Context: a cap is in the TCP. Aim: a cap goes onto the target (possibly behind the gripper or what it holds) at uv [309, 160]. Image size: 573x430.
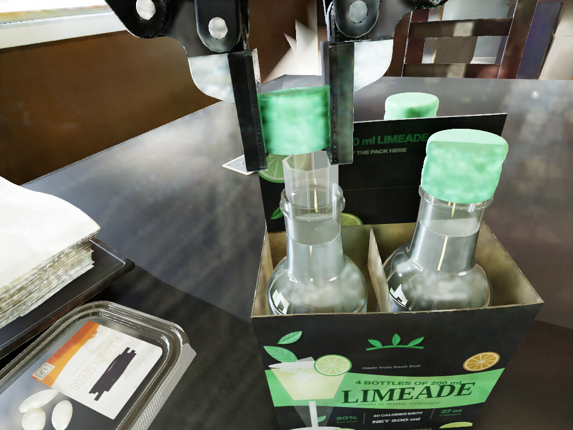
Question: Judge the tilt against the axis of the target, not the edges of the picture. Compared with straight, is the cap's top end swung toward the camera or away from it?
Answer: The top end is swung away from the camera.
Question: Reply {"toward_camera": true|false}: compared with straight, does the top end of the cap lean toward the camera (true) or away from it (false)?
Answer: {"toward_camera": false}
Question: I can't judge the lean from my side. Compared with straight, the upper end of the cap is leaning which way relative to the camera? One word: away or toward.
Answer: away
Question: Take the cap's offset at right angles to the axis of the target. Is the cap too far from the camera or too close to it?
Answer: Too far from the camera, by 4 mm.
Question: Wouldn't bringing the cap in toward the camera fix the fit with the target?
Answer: Yes
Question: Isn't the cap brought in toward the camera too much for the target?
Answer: No
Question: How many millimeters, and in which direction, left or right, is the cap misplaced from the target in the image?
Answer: 4 mm, left
